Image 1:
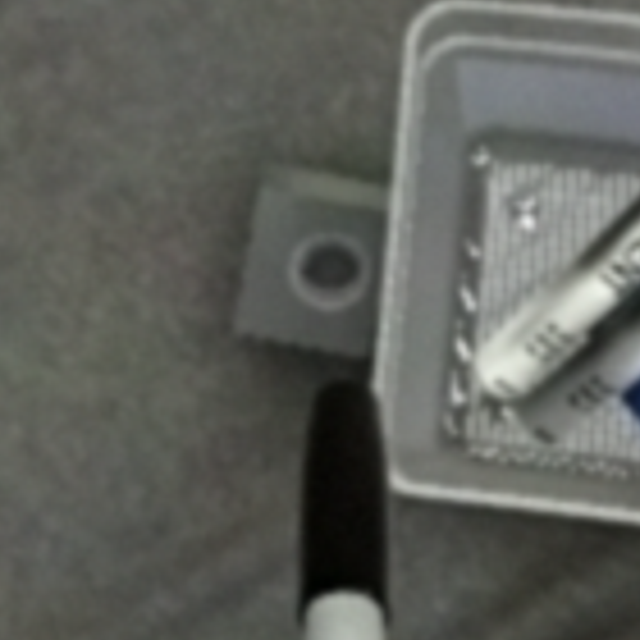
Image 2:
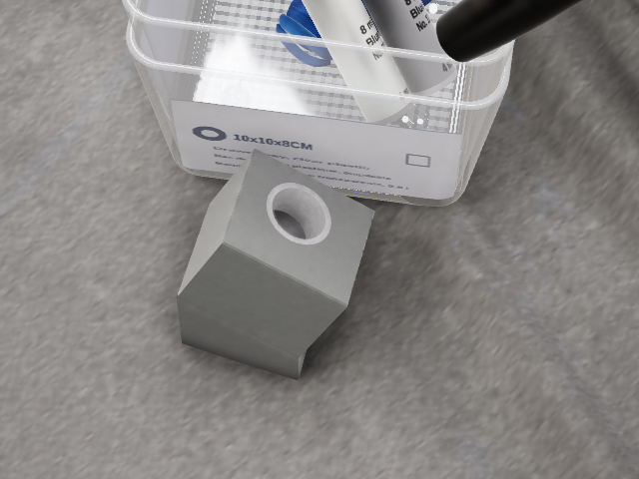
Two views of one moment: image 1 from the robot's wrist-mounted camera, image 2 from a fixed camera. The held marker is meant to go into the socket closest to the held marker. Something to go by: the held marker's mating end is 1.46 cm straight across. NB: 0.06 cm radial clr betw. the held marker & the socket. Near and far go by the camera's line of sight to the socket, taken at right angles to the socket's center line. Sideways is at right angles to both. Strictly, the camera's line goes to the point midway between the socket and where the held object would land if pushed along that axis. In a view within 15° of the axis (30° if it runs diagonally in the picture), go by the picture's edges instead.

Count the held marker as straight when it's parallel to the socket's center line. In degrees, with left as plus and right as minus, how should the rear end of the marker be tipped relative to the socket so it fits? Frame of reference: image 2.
+15.5°
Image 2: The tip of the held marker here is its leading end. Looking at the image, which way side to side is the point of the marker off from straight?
Left
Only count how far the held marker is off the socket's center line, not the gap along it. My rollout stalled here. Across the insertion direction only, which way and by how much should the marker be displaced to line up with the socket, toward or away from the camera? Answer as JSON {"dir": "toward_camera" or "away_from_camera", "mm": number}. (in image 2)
{"dir": "toward_camera", "mm": 3.7}
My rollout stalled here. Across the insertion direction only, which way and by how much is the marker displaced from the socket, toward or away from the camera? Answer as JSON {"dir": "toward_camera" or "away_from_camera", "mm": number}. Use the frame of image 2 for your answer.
{"dir": "away_from_camera", "mm": 3.7}
